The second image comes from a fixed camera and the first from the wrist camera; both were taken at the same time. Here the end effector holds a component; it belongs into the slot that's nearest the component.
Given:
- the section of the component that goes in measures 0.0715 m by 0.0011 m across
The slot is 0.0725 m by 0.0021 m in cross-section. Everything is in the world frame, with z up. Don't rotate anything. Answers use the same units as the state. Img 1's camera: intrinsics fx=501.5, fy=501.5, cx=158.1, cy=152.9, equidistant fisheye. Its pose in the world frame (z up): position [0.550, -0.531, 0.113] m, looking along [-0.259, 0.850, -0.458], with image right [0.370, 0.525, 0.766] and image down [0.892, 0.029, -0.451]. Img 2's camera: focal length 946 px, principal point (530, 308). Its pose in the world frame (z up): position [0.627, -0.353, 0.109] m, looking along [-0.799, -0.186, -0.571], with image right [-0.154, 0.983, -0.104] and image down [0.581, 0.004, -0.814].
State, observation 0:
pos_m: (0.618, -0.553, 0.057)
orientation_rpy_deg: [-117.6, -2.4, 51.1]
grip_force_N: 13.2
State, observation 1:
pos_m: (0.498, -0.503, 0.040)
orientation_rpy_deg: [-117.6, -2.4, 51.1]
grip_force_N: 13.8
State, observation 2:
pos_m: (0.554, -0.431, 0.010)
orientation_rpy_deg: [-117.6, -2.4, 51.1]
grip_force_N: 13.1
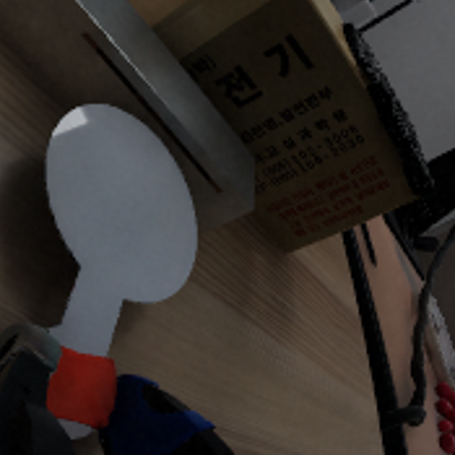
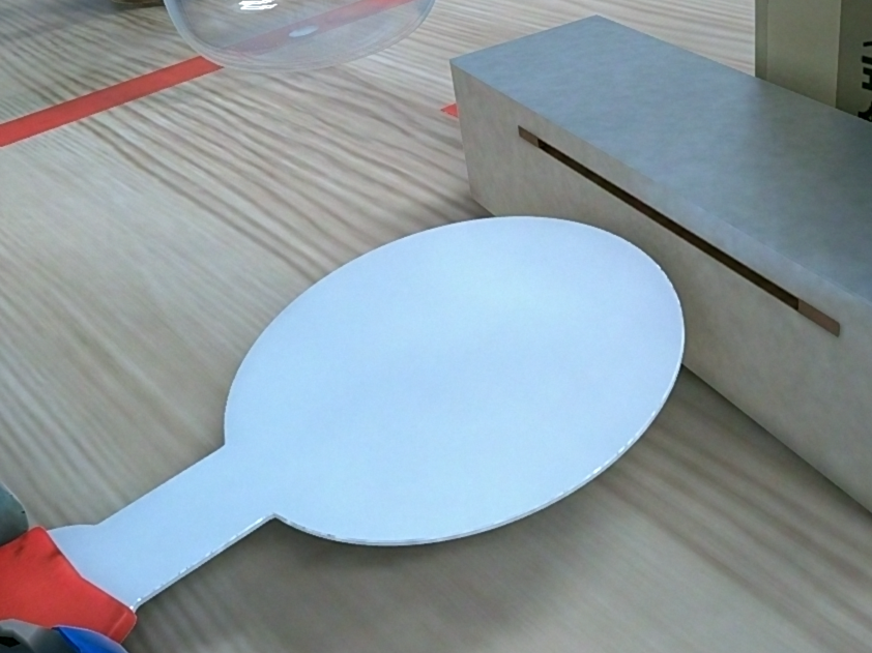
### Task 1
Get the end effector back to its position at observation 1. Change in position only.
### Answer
(-0.056, -0.072, 0.030)
